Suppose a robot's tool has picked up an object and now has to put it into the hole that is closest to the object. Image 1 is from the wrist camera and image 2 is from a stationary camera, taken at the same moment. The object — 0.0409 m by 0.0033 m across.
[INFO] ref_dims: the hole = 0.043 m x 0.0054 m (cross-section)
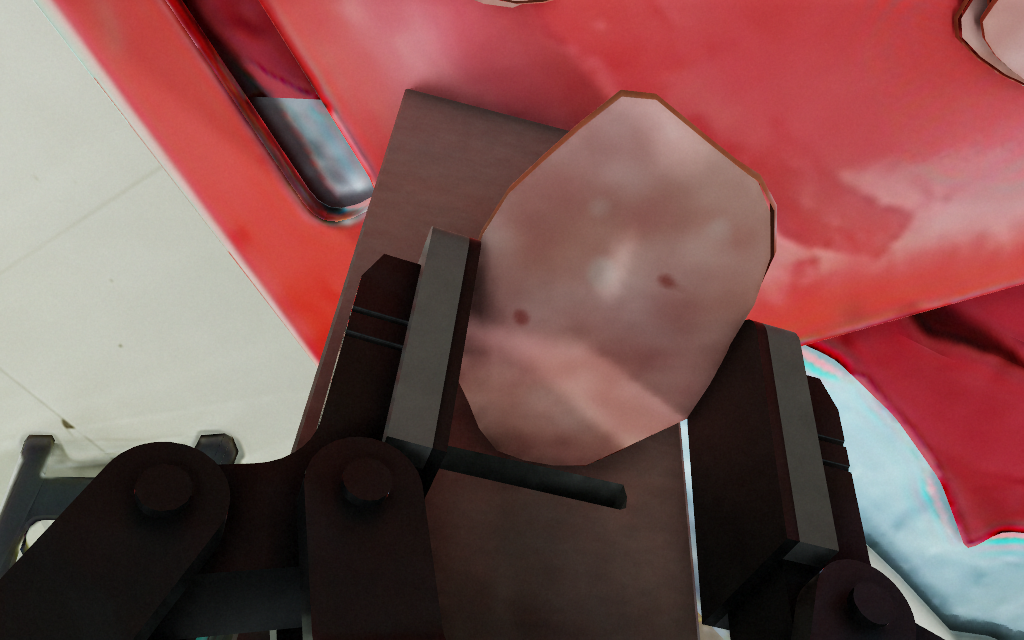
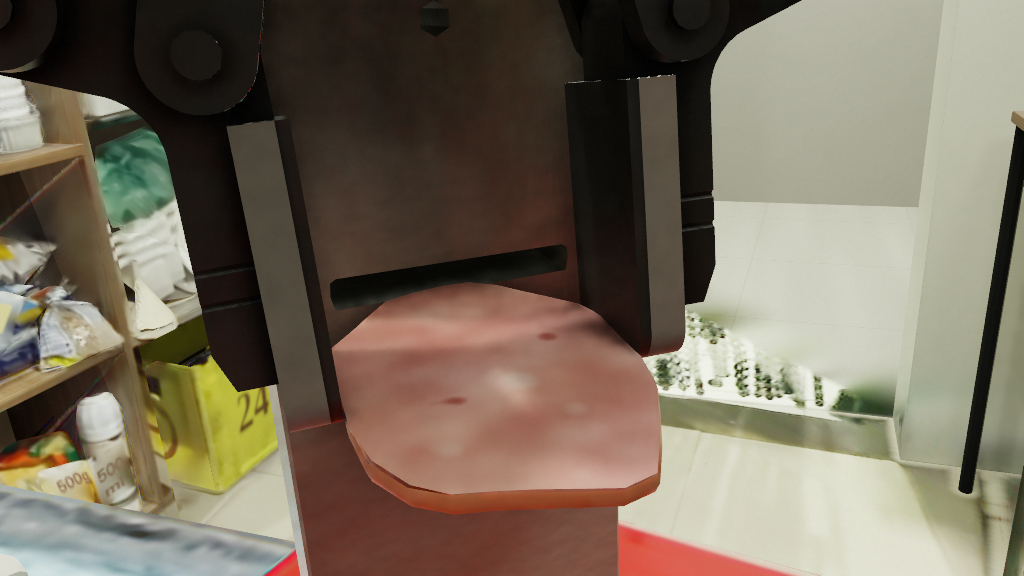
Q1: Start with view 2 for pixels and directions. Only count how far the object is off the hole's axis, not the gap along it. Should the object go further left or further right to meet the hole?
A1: right
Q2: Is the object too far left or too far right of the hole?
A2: left
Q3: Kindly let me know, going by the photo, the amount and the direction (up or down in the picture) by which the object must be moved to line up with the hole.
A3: Up, 2.3 mm
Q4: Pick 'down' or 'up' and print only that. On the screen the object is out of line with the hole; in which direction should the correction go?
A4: up
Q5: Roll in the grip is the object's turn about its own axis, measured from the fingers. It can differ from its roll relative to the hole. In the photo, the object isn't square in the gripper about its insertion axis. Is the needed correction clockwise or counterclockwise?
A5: Clockwise
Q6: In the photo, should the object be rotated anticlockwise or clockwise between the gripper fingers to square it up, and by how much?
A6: It should be rotated 2° clockwise between the fingers.
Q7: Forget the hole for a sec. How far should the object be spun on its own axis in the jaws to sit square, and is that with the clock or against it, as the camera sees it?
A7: 2 degrees with the clock
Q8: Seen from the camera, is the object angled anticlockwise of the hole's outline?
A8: Yes
